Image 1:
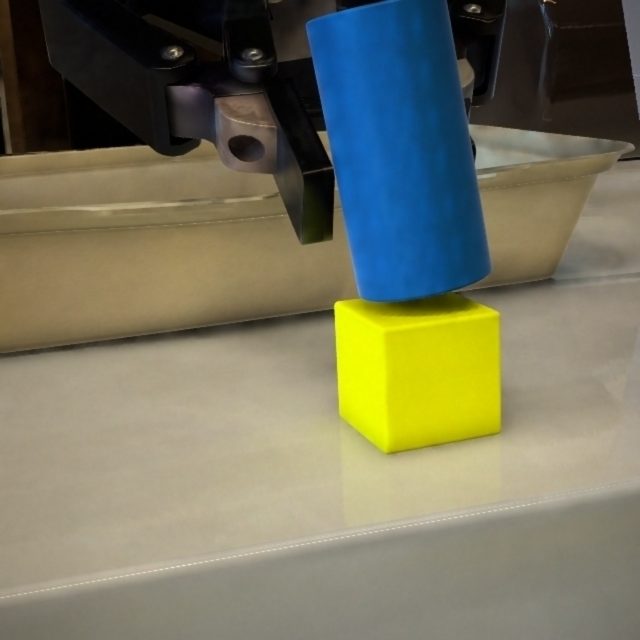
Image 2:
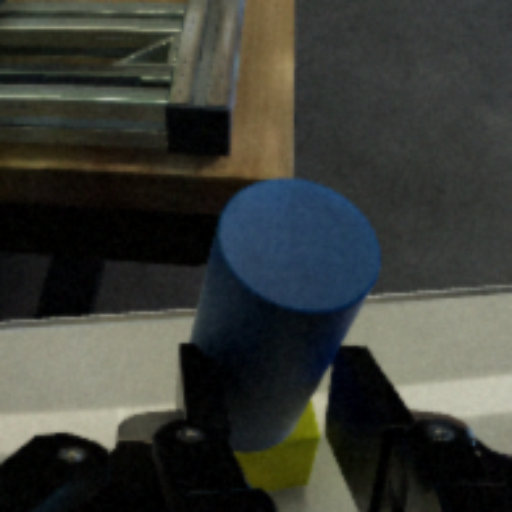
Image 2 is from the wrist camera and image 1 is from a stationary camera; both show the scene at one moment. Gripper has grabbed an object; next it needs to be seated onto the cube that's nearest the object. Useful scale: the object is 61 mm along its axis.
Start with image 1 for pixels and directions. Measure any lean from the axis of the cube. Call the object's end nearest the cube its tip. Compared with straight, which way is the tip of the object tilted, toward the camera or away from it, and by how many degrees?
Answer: Toward the camera, 2°
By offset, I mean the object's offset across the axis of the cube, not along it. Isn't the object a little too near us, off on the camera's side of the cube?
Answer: No
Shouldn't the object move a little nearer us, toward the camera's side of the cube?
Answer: Yes
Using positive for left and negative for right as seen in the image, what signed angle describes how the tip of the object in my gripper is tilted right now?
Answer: -10°
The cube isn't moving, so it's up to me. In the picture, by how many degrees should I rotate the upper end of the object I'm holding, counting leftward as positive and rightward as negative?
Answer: -10°
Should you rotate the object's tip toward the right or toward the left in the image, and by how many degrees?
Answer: Toward the left, 10°
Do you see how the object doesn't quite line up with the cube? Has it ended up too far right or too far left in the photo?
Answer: It's ended up too far right.
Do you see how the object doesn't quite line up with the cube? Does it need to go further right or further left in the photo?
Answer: It needs to go further left.
